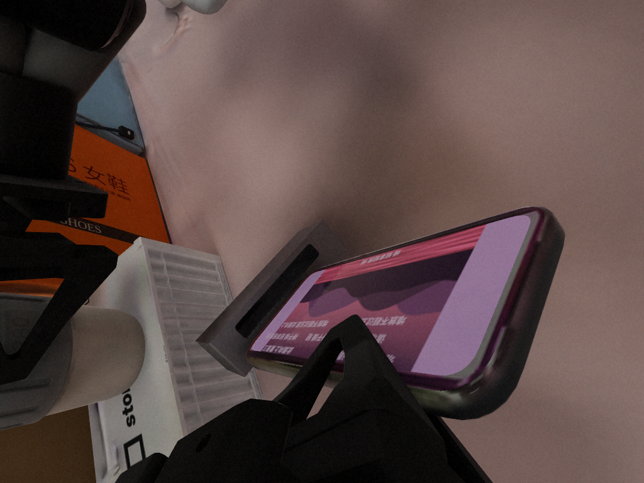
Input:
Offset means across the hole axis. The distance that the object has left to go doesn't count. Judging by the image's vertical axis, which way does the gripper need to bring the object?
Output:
Up
